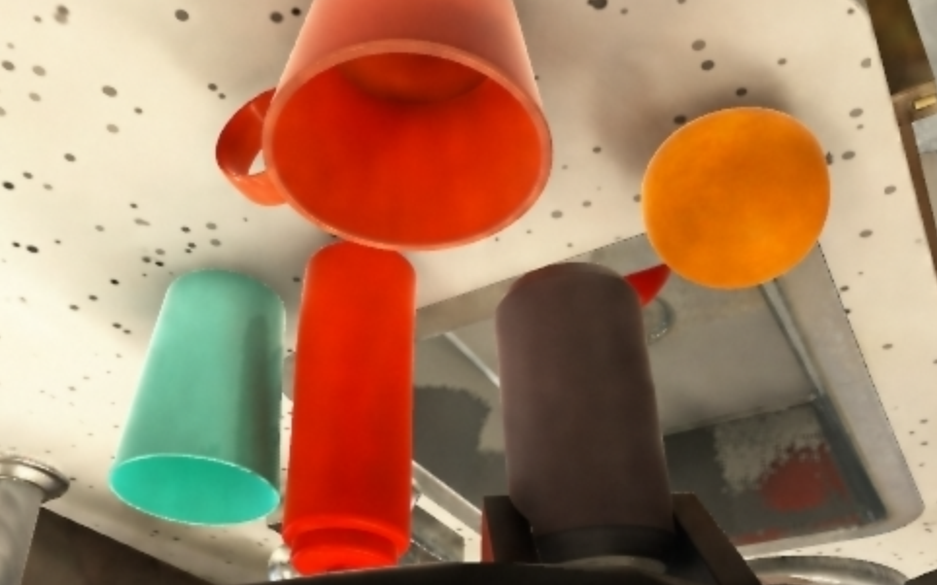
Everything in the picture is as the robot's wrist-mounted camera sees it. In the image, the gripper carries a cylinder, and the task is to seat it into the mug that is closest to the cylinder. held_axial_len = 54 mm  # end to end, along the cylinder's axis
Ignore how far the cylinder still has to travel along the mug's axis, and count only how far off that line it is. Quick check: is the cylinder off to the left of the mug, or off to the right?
It's off to the right.

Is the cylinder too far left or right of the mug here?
right

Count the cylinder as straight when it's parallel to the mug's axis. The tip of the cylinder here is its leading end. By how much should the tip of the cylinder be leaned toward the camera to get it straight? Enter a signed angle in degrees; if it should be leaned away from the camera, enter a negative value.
-6°

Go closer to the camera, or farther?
Closer.

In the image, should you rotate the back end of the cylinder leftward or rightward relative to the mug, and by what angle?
Leftward, 4°
